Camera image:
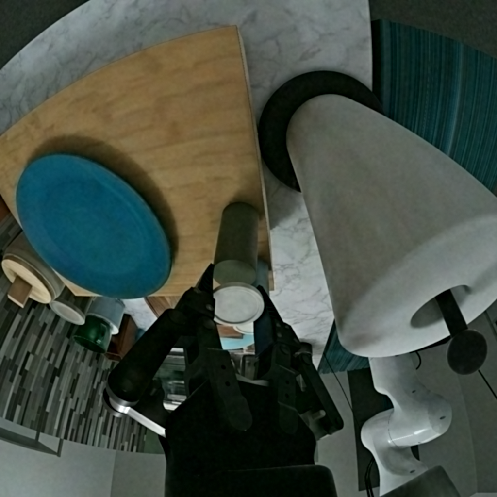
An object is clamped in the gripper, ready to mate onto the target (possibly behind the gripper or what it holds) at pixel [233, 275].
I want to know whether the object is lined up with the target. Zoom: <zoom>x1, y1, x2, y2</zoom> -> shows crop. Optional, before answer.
<zoom>160, 240, 290, 370</zoom>
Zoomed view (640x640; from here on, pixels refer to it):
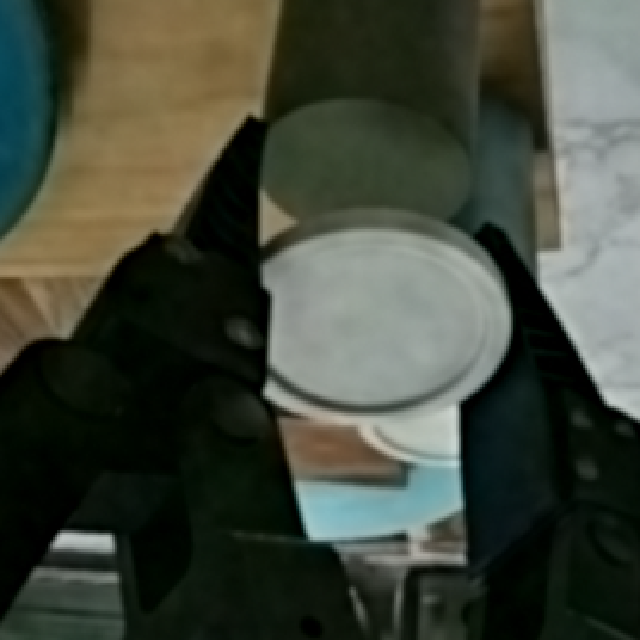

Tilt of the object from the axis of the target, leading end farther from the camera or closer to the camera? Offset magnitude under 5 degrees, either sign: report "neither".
farther

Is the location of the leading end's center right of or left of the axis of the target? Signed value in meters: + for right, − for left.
0.003

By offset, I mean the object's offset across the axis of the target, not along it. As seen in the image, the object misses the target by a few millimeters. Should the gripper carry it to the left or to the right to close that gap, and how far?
To the left, 3 mm

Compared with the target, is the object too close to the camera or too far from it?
Too close

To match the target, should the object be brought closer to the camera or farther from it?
Farther

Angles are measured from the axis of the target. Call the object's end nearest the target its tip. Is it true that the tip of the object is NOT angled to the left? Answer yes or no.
no

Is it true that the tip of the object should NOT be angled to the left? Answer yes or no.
yes

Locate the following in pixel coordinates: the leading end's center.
x=368, y=312

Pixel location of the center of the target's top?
x=363, y=175

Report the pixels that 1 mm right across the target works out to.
5.8

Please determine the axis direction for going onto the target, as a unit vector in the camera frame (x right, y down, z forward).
[0.03, -0.69, 0.73]

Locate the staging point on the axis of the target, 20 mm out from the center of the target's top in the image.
x=354, y=268

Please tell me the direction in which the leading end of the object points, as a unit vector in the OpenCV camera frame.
[-0.06, -0.51, 0.86]

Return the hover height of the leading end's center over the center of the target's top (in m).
0.033 m

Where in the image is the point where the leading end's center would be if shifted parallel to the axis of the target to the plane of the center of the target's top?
x=381, y=152
